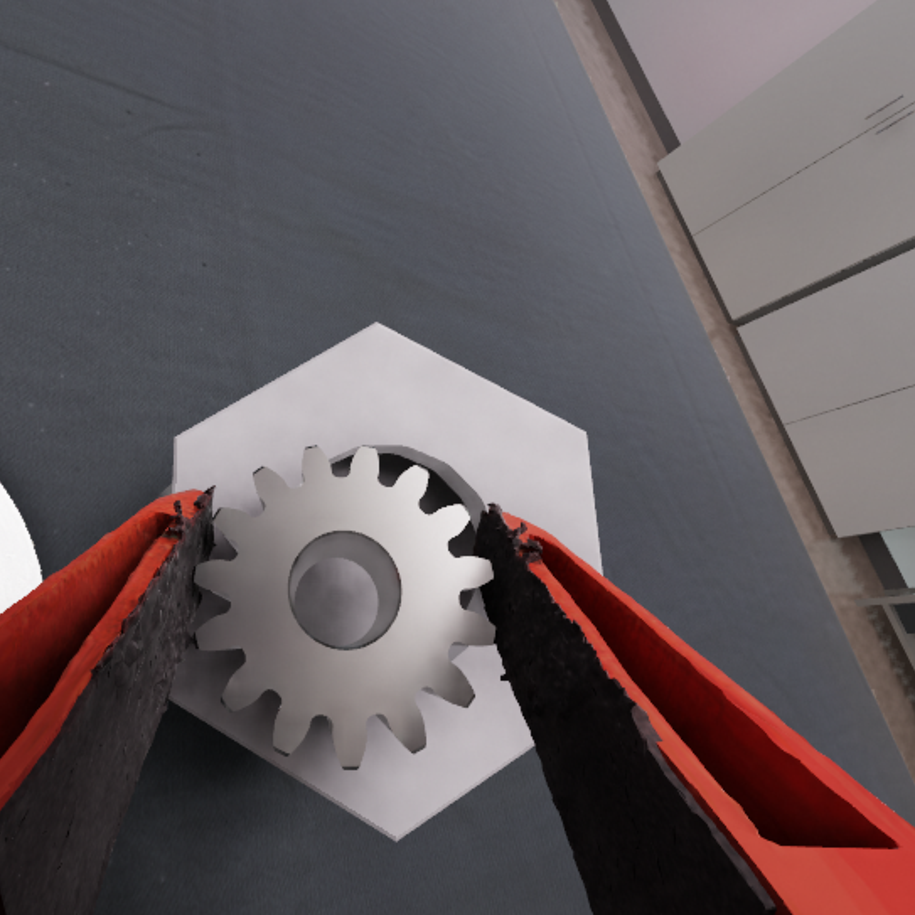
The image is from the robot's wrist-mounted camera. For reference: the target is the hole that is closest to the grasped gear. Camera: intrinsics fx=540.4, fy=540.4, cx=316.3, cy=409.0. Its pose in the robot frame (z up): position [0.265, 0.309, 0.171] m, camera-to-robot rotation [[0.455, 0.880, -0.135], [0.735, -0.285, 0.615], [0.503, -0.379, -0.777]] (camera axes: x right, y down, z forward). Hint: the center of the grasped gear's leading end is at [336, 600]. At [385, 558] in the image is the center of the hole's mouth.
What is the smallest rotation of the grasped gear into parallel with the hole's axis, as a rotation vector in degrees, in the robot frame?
[6, 8, 6]

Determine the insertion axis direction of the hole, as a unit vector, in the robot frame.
[0.04, 0.54, -0.84]

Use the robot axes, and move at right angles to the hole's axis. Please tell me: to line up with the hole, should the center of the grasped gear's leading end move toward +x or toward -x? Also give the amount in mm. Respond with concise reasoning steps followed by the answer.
Move to the right ≈ 10.0 mm, along [0.45, 0.74, 0.50]
Move toward the bottom of the picture ≈ -7.0 mm, along [0.89, -0.40, -0.22]
x: 10.0 × 0.45 + -7.0 × 0.89 = -1.7 mm
So: 1.7 mm -x

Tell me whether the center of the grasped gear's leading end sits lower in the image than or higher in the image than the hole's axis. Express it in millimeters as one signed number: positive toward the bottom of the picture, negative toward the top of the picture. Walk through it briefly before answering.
Leading end at [336, 600], hole at [385, 558]
Gap along the axis ≈ 7.1 mm
Pushed straight in, it lands at [334, 595]
Its miss has a component of 37.5 px toward the bottom of the picture
Scale that way ≈ 5.35 px/mm
Offset = 37.5 / 5.35 = 7.0 mm
So: 7.0

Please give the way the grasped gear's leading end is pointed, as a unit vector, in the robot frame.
[0.22, 0.44, -0.87]

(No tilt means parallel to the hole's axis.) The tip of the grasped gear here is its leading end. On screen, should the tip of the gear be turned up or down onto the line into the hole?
up

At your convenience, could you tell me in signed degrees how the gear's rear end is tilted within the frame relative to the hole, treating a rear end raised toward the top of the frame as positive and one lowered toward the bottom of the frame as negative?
+12°
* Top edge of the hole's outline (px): [383, 443]
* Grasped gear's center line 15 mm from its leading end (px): [340, 594]
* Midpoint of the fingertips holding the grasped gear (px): [340, 551]
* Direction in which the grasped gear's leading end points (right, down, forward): [-0.01, 0.40, 0.92]
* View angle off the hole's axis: 8°
